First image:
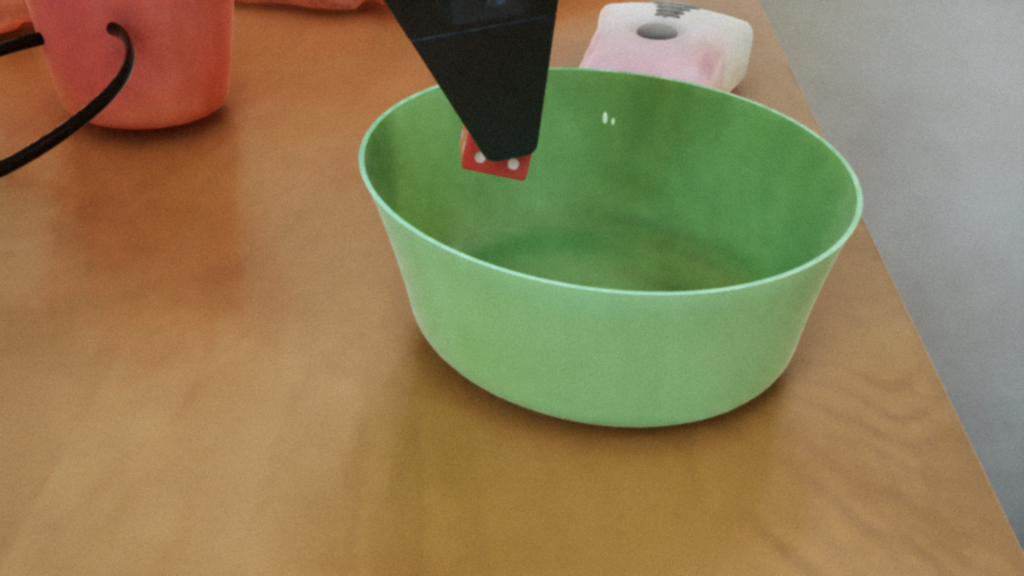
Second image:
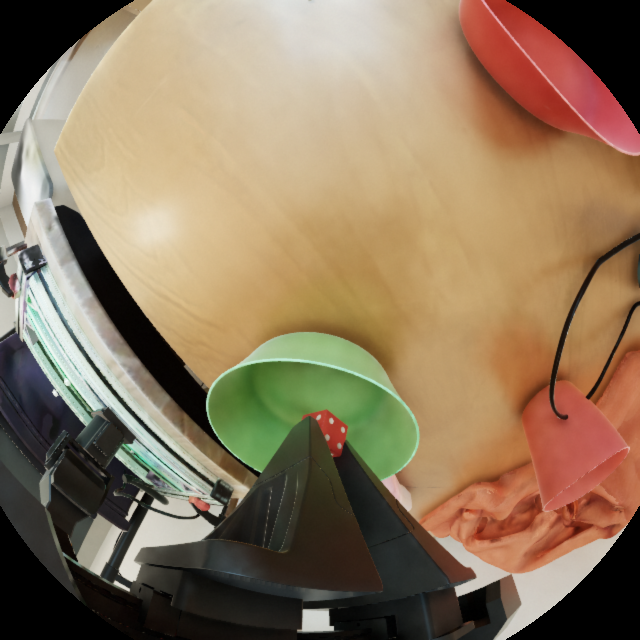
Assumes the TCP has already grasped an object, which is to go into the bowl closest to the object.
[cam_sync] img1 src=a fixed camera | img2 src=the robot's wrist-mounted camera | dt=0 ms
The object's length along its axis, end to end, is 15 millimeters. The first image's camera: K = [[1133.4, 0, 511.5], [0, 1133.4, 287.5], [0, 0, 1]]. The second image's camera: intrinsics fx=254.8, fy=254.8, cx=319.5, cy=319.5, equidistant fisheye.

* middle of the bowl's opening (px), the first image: x=608, y=161
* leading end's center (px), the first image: x=491, y=162
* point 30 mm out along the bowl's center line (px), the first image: x=622, y=41
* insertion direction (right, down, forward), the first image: [-0.06, 0.85, 0.53]
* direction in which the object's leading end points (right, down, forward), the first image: [-0.24, 0.86, 0.46]
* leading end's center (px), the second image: x=325, y=420
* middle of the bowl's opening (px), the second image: x=307, y=444
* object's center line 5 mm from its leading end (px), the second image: x=322, y=430
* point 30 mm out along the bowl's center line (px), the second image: x=295, y=492
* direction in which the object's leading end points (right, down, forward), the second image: [0.26, -0.60, 0.76]
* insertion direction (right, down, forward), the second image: [0.15, -0.47, 0.87]
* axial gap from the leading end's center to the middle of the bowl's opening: 7.7 mm
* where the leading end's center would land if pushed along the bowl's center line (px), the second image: x=328, y=407
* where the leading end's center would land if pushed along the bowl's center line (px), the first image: x=489, y=193
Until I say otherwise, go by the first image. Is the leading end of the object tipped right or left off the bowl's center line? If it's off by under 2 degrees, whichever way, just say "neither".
left
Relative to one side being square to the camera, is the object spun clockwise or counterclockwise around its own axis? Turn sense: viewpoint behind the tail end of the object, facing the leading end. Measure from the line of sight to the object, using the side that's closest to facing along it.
counterclockwise
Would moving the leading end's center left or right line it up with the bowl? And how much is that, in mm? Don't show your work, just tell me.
right, 27.0 mm
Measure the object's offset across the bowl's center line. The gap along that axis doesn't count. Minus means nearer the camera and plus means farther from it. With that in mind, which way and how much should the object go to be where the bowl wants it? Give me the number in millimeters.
+22.3 mm
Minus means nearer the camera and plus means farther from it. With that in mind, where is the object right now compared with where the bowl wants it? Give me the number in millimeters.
-22.3 mm
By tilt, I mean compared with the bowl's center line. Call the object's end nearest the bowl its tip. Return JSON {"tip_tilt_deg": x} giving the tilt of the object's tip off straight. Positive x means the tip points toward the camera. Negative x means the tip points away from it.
{"tip_tilt_deg": 5}
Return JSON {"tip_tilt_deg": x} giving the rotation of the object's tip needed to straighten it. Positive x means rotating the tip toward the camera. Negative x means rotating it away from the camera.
{"tip_tilt_deg": -5}
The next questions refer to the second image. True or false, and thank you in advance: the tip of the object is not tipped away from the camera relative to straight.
True
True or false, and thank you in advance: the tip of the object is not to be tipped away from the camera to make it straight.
False
